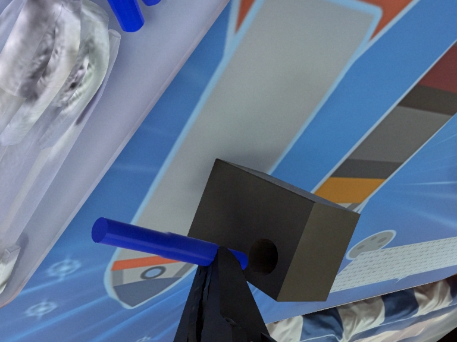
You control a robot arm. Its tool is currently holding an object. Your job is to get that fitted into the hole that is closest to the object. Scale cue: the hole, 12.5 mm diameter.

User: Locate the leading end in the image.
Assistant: (242, 262)
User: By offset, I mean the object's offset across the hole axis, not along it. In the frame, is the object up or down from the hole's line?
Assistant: It's down from the line in the frame.
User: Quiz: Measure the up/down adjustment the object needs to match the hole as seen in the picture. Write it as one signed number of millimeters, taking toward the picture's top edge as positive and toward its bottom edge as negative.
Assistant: +2.3 mm
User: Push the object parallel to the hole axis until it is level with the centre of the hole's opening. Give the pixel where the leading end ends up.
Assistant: (262, 263)
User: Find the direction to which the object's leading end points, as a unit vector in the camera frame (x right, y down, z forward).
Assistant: [0.63, 0.28, 0.73]
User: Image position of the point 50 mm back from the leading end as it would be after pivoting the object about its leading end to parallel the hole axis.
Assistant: (110, 251)
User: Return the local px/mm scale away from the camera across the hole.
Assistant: 2.3
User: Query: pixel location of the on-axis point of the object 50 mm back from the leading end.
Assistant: (119, 234)
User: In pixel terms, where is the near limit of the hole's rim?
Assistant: (278, 258)
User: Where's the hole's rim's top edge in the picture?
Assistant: (264, 238)
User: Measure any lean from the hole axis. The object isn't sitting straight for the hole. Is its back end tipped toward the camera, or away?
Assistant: Toward
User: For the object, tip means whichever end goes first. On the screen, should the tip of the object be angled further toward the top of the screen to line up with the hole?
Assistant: Yes
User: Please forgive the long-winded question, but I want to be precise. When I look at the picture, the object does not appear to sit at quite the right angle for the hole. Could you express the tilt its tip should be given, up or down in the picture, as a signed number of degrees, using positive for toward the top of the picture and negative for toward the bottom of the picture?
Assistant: +5°
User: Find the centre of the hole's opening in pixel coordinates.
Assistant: (263, 256)
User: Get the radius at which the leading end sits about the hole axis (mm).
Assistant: 2.3 mm
